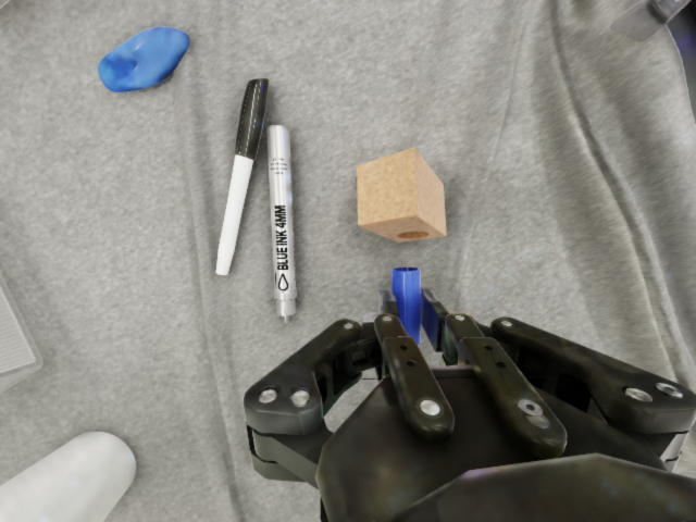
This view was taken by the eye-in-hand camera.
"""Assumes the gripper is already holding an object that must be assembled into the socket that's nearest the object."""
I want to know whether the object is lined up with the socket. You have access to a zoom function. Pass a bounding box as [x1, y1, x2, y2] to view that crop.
[340, 170, 520, 350]
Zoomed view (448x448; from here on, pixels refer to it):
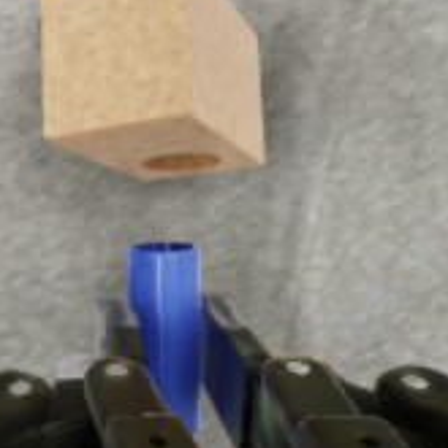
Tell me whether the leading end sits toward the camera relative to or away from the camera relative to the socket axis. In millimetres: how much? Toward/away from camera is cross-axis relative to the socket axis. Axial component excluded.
Unclear from this view: probably between 8 mm toward and 5 mm away. A closer look or another angle would help.
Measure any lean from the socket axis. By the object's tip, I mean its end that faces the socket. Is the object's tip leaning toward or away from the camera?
It's leaning toward the camera.
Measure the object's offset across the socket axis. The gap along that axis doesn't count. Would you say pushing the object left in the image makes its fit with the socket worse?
Yes
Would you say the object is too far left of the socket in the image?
Yes
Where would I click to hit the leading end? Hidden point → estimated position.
[163, 246]
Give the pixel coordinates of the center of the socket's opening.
[180, 162]
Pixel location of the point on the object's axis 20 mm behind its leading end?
[164, 326]
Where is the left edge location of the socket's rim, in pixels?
[139, 164]
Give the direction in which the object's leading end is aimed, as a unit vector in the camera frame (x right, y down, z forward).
[-0.04, -0.99, -0.11]
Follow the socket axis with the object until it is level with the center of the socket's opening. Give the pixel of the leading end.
[160, 165]
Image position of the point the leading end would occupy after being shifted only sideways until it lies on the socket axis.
[183, 245]
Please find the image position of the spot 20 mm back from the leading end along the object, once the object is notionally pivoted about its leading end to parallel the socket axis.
[166, 328]
